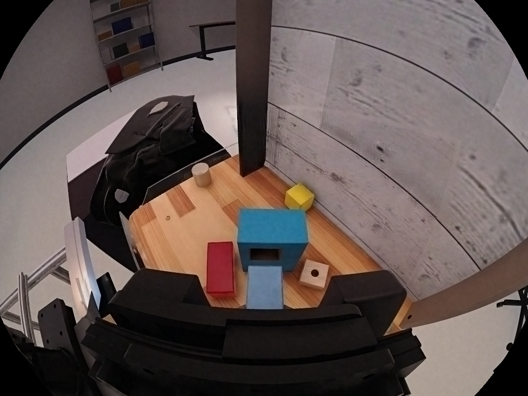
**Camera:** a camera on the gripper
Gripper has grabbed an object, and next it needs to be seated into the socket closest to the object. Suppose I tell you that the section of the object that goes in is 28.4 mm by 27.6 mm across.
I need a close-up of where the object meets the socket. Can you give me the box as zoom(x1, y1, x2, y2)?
zoom(200, 230, 320, 350)
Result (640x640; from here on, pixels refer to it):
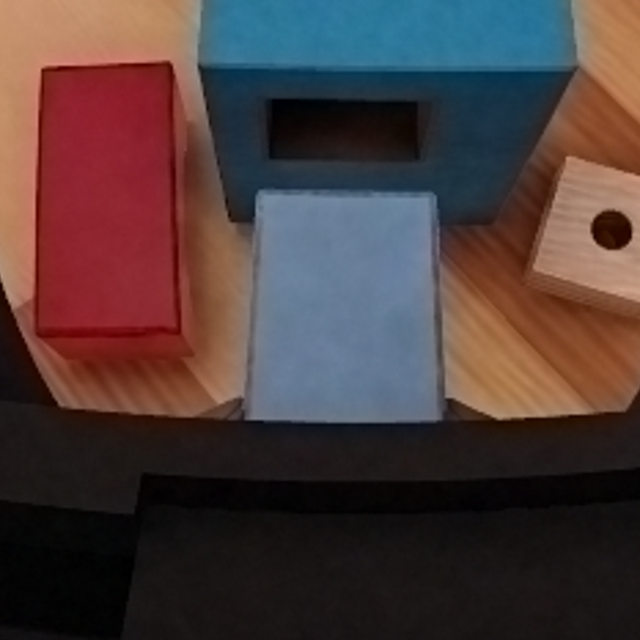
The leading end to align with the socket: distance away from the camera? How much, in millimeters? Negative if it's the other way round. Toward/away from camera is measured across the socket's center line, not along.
6.7
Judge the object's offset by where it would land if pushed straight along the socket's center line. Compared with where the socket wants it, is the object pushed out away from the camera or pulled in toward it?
Pulled in
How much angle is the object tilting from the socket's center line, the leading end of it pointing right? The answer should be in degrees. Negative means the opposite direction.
0
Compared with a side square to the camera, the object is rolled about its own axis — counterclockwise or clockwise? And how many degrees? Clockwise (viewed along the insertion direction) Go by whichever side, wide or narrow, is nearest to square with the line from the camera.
1 degree clockwise
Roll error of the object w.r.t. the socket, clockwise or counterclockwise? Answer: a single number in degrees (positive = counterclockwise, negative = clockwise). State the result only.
1
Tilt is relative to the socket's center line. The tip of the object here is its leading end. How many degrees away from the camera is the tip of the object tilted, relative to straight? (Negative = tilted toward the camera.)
13°
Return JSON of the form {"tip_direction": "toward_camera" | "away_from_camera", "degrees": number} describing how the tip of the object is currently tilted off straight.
{"tip_direction": "away_from_camera", "degrees": 13}
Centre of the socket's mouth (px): (346, 132)
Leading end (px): (345, 230)
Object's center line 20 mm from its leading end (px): (344, 340)
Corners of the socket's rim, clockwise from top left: (264, 98), (435, 100), (418, 161), (269, 159)
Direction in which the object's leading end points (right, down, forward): [0.01, -0.63, 0.77]
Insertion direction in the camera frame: [0.00, -0.79, 0.62]
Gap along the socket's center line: 20.4 mm
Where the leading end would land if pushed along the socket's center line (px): (345, 118)
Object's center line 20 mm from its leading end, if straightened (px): (345, 348)
